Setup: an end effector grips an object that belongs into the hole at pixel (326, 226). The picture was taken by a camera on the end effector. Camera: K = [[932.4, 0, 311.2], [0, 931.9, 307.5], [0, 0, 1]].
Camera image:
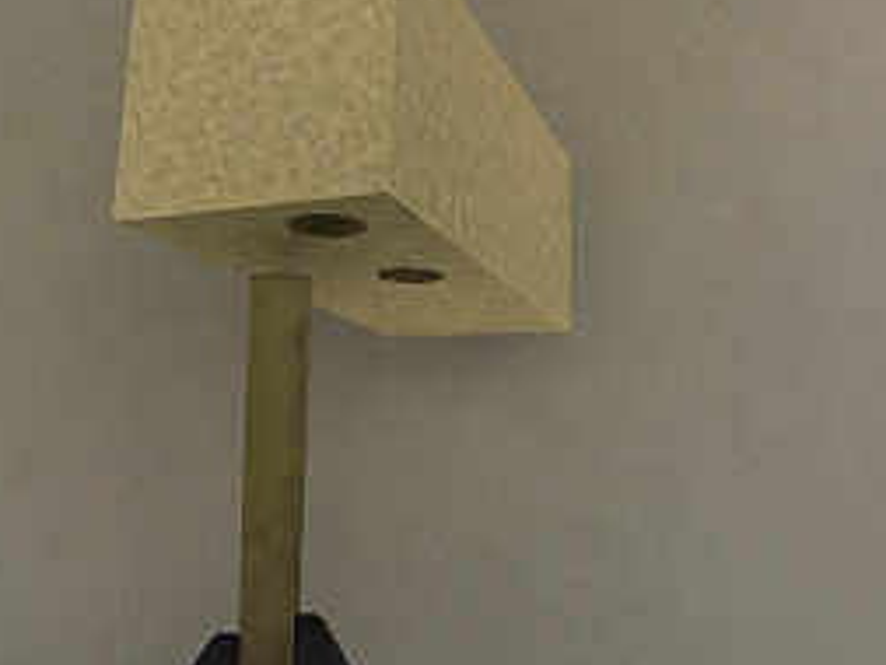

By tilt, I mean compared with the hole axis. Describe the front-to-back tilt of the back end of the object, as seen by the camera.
Leaning away from the camera
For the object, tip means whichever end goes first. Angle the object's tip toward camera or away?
away
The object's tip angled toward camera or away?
toward
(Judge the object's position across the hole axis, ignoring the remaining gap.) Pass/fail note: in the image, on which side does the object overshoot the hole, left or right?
Left
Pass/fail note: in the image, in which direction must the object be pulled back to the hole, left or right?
Right
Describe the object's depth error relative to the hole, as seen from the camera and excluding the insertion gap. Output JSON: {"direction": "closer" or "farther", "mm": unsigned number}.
{"direction": "farther", "mm": 8.7}
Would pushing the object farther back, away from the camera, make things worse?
Yes
